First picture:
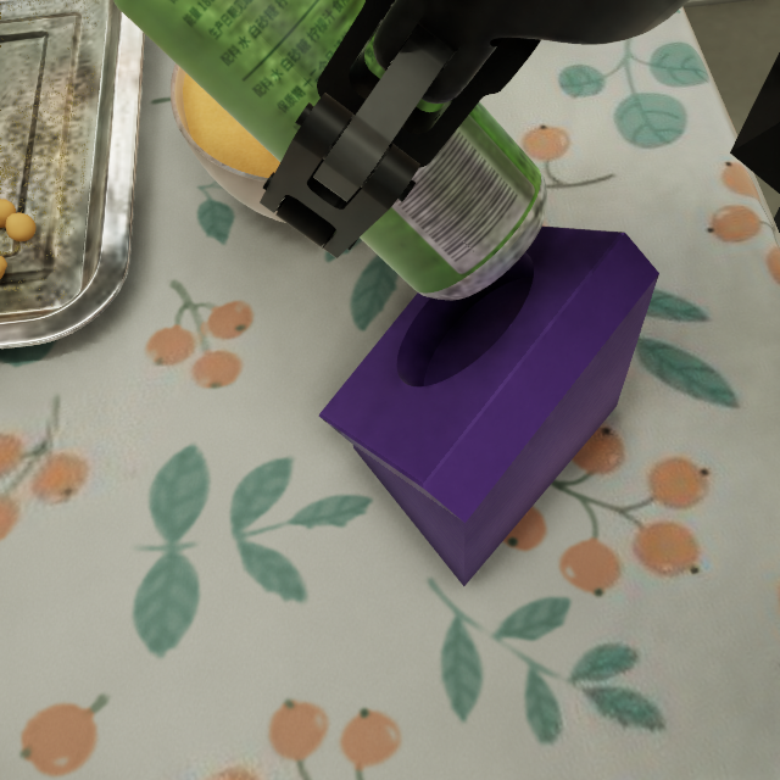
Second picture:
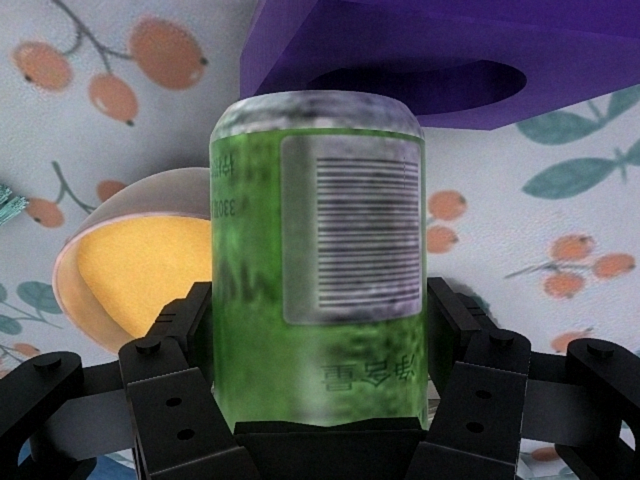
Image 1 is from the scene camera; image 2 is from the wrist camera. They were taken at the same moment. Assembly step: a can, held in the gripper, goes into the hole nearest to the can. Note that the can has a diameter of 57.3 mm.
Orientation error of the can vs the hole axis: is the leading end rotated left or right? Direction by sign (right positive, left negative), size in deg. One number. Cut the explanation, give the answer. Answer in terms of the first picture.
+1
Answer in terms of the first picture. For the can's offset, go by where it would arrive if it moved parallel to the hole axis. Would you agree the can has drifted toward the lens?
No
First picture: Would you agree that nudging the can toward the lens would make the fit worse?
No
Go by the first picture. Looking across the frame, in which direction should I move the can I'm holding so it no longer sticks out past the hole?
To the left.
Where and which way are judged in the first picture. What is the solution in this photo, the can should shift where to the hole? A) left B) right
A
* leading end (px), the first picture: (490, 245)
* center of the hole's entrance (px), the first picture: (462, 316)
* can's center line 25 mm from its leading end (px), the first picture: (442, 195)
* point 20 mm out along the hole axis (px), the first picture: (423, 277)
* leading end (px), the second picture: (317, 112)
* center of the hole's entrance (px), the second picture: (411, 92)
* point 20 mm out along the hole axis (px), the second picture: (411, 165)
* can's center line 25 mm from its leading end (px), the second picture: (318, 205)
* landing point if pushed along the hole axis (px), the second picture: (316, 90)
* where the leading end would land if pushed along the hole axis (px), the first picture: (501, 257)
